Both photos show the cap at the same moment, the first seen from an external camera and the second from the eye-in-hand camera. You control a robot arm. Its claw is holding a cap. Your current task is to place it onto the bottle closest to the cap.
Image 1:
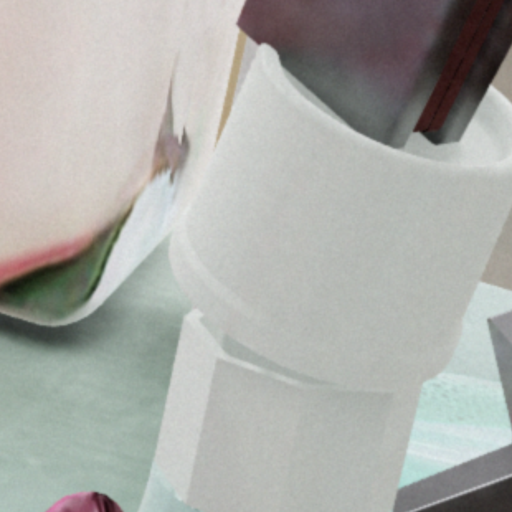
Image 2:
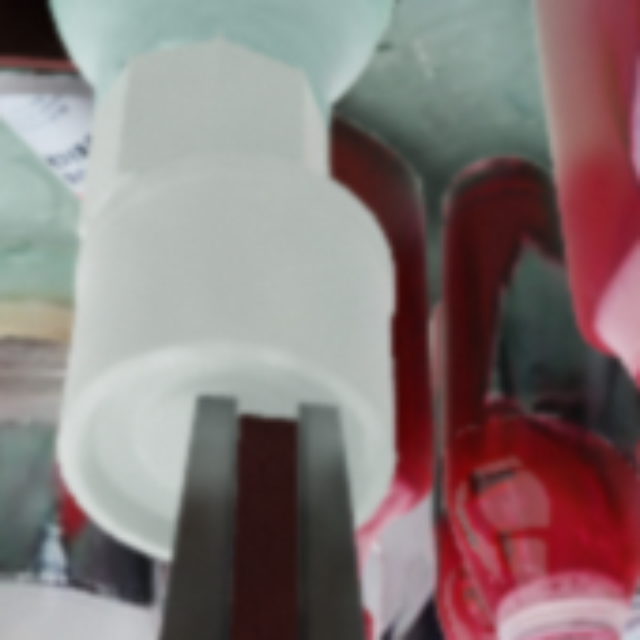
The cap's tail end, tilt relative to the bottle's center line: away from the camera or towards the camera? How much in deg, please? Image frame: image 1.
7 degrees towards
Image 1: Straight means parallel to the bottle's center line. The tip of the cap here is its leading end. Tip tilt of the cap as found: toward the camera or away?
As found, the tip is tilted 7° away from the camera.
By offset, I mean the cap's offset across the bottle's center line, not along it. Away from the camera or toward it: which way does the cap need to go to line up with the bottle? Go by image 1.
away
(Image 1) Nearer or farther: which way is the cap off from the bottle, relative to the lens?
Nearer
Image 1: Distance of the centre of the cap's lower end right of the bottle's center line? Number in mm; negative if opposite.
-1
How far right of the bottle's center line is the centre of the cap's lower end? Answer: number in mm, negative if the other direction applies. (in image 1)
-1
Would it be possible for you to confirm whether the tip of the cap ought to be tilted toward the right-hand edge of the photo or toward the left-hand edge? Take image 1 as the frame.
It ought to be tilted toward the right-hand edge.
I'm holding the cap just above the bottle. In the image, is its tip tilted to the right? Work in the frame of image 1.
No
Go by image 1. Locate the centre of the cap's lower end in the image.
(307, 306)
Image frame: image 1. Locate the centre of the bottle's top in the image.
(305, 340)
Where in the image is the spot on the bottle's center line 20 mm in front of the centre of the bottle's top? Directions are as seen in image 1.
(345, 163)
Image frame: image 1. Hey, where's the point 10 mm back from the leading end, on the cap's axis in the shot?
(341, 225)
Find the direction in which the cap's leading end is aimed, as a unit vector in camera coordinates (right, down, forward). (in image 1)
[-0.33, 0.85, 0.42]
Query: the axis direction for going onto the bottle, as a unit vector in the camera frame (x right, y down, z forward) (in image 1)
[-0.19, 0.94, 0.30]
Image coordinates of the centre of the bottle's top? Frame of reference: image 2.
(203, 242)
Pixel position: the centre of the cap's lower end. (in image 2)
(235, 273)
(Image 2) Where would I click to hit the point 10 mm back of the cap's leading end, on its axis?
(232, 341)
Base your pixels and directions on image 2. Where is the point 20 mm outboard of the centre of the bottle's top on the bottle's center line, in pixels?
(193, 406)
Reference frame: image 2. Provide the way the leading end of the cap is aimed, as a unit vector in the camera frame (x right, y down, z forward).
[0.03, -0.62, 0.78]
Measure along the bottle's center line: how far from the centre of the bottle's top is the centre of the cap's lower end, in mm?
5 mm
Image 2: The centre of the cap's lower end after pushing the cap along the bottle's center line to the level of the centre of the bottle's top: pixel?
(237, 232)
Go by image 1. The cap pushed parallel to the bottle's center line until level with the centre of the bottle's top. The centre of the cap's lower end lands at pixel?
(296, 352)
